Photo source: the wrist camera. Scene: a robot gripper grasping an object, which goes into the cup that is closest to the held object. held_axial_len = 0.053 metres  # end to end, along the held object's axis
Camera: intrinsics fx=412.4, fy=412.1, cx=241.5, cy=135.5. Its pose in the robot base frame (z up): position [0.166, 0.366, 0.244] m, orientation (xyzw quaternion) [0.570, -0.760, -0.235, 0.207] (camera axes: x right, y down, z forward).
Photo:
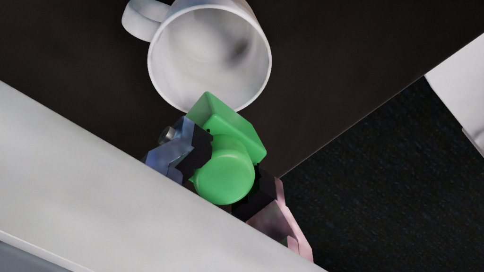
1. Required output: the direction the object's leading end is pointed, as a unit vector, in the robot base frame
[-0.19, 0.19, -0.96]

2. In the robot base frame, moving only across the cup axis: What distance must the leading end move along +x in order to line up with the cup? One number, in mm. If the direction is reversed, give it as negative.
26.5

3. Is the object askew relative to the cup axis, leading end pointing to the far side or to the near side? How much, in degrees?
14° to the far side

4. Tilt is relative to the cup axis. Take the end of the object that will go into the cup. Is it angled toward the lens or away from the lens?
Away from the lens

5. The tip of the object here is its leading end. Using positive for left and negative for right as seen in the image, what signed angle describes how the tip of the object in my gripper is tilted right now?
7°

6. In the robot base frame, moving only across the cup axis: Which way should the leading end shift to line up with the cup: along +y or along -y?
-y

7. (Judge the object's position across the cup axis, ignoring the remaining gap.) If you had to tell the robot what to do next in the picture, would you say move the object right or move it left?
I'd say move it left.

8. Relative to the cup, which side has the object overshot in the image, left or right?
Right

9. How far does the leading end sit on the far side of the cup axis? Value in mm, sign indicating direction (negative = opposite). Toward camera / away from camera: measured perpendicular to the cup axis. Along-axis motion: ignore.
27.6

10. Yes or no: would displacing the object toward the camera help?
Yes

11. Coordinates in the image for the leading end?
(210, 130)

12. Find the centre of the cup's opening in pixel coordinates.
(209, 65)

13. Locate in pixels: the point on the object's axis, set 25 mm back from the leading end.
(216, 150)

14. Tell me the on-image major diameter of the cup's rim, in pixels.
117

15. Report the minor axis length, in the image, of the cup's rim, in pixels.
105

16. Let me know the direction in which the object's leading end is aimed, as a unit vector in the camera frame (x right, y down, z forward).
[-0.18, -0.39, 0.91]

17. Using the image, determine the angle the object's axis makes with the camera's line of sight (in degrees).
23

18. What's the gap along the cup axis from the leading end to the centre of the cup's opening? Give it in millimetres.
18.6 mm

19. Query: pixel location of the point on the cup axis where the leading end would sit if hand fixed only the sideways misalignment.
(209, 83)

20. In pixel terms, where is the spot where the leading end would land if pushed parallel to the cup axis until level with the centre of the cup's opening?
(211, 110)
